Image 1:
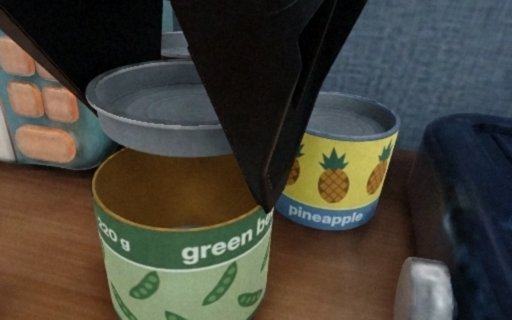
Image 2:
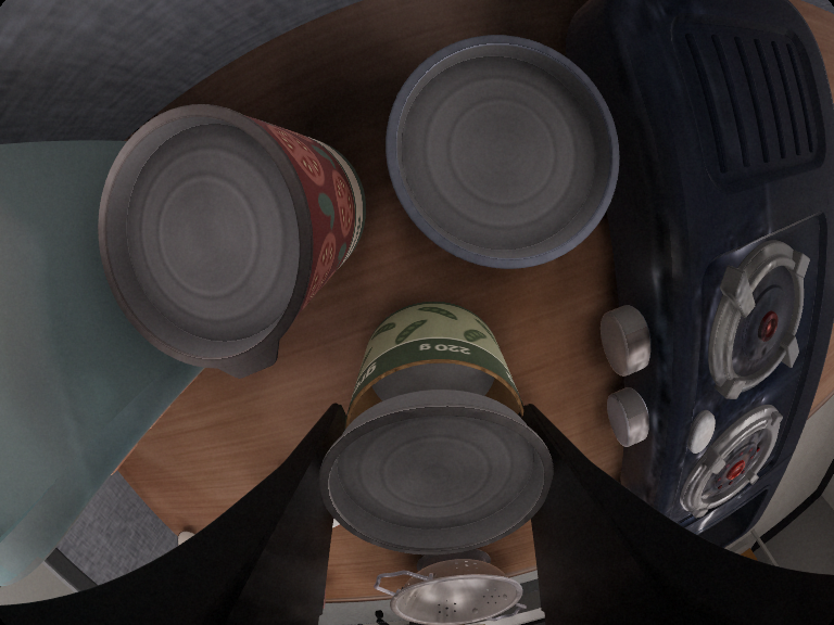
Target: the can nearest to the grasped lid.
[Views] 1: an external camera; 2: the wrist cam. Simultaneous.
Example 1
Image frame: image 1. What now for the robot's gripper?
Move the grasped lid 2.5 mm left and 4.5 mm to the near side. Then guide it straight in.
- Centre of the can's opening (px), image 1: (187, 172)
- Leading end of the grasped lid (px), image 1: (193, 115)
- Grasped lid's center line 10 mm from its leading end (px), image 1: (192, 87)
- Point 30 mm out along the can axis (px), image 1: (185, 91)
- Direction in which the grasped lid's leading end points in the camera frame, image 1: [-0.06, 0.87, 0.49]
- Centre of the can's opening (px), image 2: (436, 438)
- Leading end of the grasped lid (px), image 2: (436, 470)
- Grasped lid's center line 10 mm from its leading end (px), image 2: (437, 496)
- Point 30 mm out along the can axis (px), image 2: (441, 507)
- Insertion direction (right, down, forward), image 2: [0.00, -0.37, 0.93]
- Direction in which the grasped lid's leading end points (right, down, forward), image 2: [0.00, -0.37, 0.93]
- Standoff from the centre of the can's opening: 19.8 mm
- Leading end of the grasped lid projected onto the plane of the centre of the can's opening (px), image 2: (433, 427)
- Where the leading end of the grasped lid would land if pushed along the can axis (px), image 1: (194, 166)
